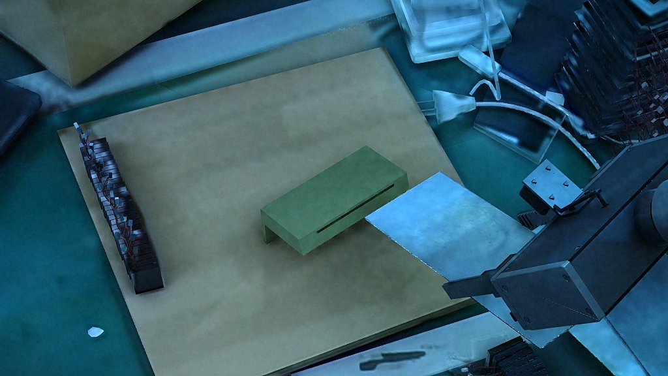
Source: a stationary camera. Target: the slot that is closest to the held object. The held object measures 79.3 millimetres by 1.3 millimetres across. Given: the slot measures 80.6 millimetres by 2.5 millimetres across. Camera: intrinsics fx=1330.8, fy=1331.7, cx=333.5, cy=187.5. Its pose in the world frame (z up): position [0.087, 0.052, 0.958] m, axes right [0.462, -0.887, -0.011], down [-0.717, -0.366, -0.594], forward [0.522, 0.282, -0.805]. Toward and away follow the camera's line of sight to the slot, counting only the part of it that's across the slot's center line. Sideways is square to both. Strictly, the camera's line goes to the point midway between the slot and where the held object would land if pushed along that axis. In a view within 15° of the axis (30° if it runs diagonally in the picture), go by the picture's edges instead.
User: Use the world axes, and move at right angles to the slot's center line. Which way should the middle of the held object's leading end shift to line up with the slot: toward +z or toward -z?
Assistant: -z
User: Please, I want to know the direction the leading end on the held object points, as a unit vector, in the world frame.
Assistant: [0.40, 0.86, -0.30]
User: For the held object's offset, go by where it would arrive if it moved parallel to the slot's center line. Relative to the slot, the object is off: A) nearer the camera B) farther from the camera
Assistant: B
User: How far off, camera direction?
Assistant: 6 mm too far from the camera.
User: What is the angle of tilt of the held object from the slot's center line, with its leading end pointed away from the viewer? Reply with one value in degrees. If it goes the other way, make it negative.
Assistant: 0
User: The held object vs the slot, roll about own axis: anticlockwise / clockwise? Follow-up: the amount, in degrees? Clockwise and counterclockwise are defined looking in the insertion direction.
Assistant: clockwise, 1 degree
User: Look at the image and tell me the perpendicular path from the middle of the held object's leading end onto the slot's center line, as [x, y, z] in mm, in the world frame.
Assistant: [-28.8, 9.7, -10.0]
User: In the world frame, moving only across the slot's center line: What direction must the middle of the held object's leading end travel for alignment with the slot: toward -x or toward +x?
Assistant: -x
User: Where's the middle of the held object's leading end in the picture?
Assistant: (402, 194)
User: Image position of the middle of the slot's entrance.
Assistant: (355, 208)
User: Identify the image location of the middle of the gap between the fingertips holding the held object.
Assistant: (487, 254)
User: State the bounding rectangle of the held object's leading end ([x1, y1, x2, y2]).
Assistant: [364, 171, 440, 218]
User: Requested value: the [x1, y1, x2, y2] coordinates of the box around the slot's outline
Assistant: [316, 183, 394, 233]
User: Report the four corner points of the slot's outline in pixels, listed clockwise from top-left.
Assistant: (316, 231), (393, 183), (394, 185), (317, 233)
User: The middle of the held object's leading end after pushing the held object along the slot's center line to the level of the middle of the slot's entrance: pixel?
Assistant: (382, 180)
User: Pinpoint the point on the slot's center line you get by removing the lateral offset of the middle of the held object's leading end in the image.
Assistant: (376, 223)
